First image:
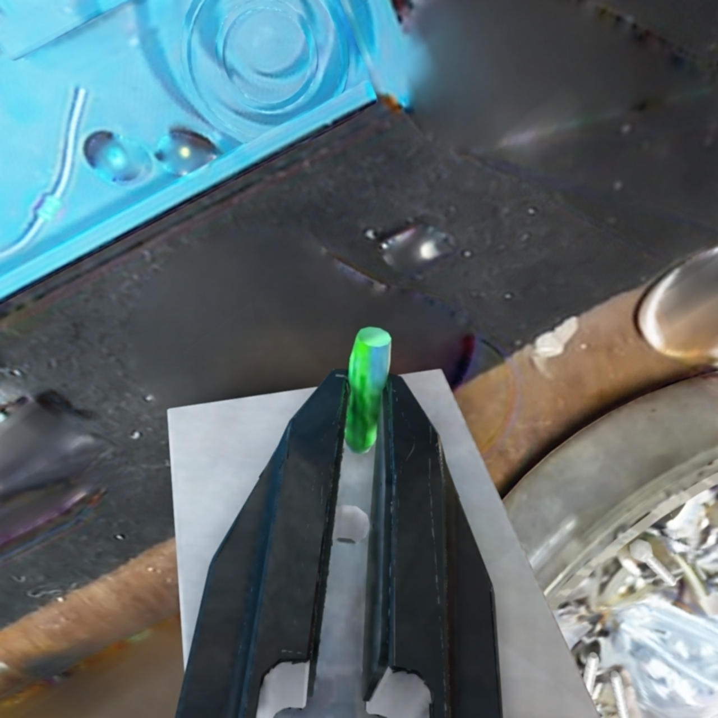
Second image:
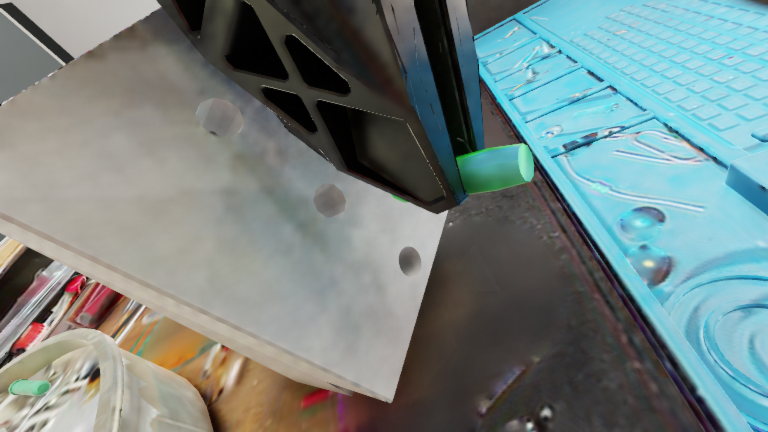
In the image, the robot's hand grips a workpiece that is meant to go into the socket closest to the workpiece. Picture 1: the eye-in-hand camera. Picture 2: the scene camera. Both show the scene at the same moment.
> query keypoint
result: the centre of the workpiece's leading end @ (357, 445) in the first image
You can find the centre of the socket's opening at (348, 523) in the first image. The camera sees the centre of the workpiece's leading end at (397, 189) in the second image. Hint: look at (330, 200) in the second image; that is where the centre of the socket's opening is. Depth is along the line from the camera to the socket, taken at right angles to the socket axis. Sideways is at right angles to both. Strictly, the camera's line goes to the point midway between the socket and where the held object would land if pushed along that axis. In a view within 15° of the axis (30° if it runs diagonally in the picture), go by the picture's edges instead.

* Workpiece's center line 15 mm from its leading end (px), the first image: (368, 387)
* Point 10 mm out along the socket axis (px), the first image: (351, 500)
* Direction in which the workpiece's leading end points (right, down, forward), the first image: [-0.12, 0.79, 0.60]
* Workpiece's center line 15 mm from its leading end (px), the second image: (459, 177)
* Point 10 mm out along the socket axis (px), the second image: (350, 188)
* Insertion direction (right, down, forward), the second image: [-0.62, 0.24, 0.75]
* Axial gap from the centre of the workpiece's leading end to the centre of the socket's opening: 23 mm
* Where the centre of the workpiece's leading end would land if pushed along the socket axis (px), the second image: (341, 215)
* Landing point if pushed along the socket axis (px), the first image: (350, 503)
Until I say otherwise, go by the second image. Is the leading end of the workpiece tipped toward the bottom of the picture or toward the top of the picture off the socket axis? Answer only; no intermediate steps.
Up
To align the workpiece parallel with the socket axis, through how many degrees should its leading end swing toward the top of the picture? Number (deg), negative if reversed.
-10.1
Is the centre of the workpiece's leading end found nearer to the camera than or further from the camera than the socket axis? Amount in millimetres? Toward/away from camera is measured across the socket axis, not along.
Further, 1 mm
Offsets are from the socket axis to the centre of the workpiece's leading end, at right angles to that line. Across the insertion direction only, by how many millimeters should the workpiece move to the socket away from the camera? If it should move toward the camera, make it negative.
-1 mm
